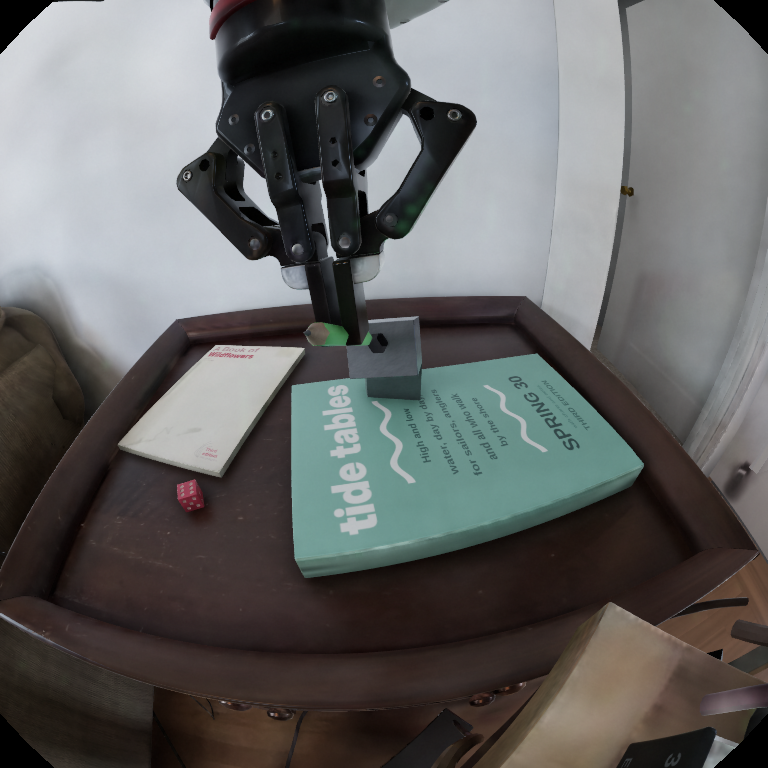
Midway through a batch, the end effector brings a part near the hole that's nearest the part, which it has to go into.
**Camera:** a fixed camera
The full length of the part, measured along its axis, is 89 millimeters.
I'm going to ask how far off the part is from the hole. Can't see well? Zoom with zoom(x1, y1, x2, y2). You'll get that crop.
zoom(310, 290, 410, 390)
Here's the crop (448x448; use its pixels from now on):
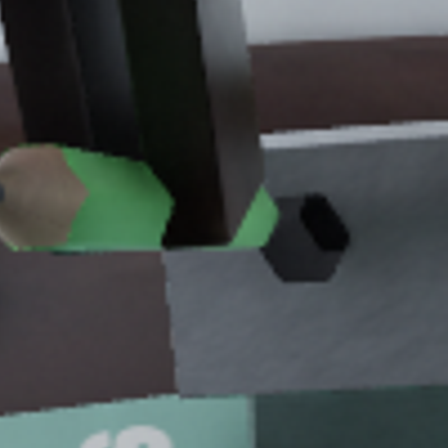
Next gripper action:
Swing the part's back end 7 deg toward the bottom of the picture, pivoting on its leading end. Shift the part 6.4 mm to the right and 3.4 mm toward the bottom of the picture. Then push it straight in.
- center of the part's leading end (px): (245, 216)
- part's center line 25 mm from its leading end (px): (196, 212)
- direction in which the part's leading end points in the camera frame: [0.16, -0.11, 0.98]
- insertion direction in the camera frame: [0.16, -0.23, 0.96]
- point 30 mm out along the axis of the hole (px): (255, 271)
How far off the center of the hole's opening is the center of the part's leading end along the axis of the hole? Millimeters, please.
Hard to tell from nearly end-on: about 0 to 10 mm. A side view would settle it.
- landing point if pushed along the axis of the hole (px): (254, 212)
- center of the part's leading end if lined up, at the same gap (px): (295, 244)
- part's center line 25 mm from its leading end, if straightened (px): (197, 241)
